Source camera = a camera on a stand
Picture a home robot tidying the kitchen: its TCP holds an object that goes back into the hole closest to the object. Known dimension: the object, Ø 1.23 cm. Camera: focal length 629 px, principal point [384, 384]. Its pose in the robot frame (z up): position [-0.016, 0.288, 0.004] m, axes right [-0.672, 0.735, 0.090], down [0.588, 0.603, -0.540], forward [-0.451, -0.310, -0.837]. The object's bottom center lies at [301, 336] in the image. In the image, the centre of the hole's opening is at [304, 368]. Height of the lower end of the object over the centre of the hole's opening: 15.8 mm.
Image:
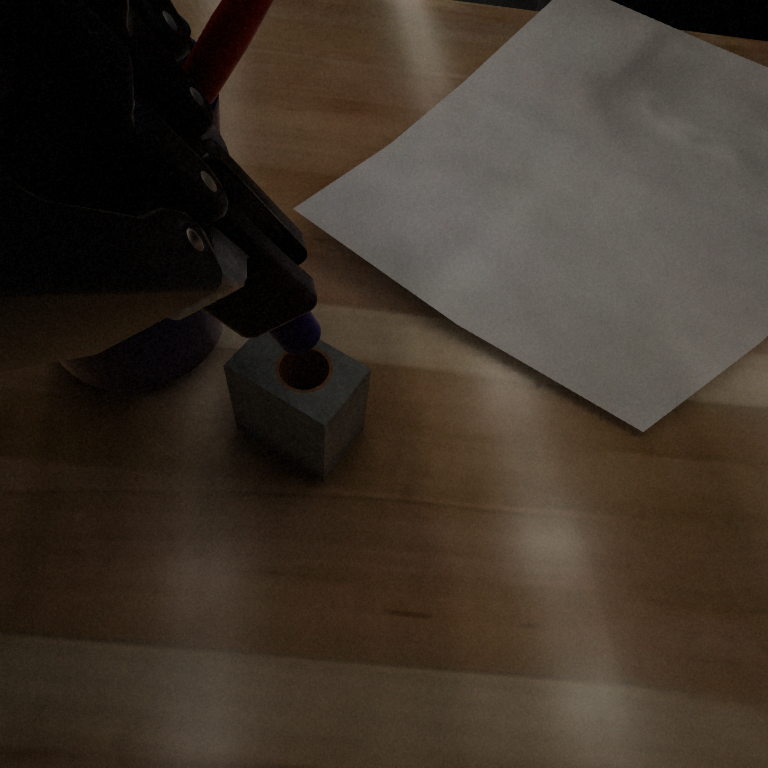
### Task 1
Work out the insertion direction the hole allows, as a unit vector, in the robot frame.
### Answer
[0.00, 0.00, -1.00]
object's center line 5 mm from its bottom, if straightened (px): [300, 325]
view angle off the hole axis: 34°

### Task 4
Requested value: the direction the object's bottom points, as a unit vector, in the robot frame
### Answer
[-0.30, 0.22, -0.93]

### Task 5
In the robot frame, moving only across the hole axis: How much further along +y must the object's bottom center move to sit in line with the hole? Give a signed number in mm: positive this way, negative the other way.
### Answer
0.5

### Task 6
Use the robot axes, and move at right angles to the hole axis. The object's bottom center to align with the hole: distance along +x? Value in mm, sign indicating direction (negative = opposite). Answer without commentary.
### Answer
-0.4
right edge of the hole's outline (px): [329, 367]
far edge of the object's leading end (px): [300, 318]
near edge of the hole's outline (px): [304, 389]

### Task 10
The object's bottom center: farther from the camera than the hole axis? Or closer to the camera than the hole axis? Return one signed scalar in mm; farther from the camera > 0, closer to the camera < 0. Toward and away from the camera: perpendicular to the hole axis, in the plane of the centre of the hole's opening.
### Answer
0.1

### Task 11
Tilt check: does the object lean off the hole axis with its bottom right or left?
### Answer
right

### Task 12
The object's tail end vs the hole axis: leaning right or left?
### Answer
left
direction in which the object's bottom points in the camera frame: [0.28, 0.45, 0.85]
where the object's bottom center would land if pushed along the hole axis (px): [302, 368]
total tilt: 22°
